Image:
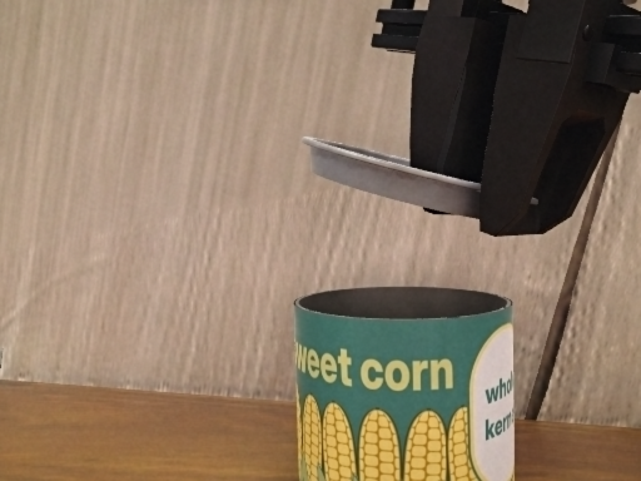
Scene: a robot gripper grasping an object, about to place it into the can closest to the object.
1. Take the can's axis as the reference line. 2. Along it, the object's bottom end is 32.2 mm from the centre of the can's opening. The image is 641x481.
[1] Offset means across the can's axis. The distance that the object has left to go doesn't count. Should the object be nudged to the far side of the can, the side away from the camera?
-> Yes
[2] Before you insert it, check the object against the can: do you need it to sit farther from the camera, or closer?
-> Farther
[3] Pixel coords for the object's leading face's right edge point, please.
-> [511, 220]
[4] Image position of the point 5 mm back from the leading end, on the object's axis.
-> [413, 177]
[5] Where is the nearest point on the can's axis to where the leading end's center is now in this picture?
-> [398, 194]
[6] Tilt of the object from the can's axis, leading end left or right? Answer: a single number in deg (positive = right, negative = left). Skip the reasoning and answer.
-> -16
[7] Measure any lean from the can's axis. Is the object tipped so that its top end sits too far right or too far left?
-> right
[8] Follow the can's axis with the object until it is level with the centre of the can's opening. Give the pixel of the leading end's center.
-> [411, 305]
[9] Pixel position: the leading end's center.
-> [409, 194]
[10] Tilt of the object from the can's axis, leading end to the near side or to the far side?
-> Far side
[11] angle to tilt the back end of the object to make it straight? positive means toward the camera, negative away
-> -5°
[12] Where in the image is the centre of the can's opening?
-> [400, 301]
